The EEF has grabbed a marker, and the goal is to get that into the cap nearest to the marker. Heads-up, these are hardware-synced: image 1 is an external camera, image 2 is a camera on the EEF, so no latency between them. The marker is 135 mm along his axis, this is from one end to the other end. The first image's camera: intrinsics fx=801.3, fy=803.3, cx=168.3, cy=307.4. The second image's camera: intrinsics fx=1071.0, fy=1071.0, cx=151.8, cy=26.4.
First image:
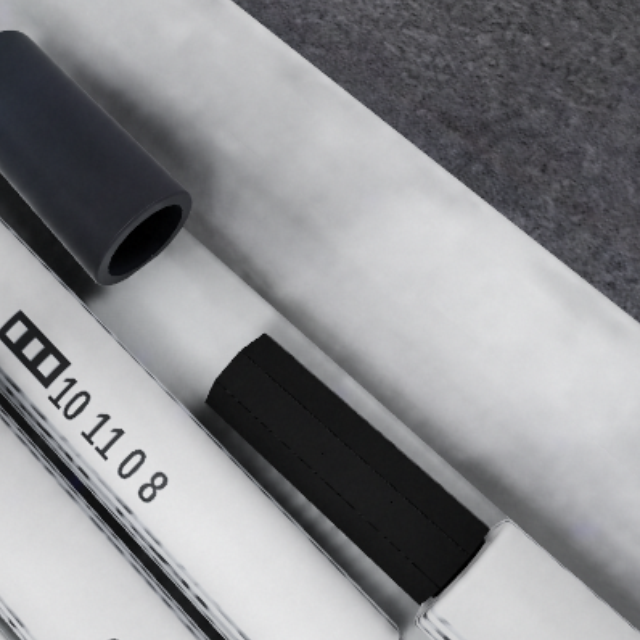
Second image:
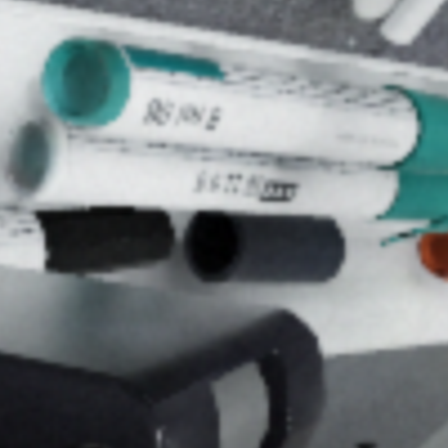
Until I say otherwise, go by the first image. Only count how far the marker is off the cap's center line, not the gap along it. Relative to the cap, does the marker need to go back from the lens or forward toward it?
Back from the lens, 4.1 mm.
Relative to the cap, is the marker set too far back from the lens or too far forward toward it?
Too far forward toward the lens, 4.1 mm.
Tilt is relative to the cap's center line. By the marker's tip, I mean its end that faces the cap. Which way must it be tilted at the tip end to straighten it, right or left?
right
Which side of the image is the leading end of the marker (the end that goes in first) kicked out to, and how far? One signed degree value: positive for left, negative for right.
5°
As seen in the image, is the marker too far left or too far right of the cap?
Too far left
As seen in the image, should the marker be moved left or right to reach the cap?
Right
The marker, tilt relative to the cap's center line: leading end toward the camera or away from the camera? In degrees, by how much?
Away, 6°
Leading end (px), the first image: [239, 369]
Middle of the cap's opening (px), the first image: [144, 239]
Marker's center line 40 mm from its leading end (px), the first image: [469, 579]
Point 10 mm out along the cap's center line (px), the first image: [186, 284]
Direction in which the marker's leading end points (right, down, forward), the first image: [-0.69, -0.63, 0.35]
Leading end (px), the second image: [151, 233]
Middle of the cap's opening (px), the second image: [214, 241]
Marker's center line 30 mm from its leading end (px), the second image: [48, 245]
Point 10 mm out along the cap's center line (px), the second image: [184, 239]
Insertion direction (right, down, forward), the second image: [0.72, 0.18, 0.67]
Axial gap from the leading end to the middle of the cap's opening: 25.5 mm
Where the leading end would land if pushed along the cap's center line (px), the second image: [229, 239]
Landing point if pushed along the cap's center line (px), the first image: [124, 245]
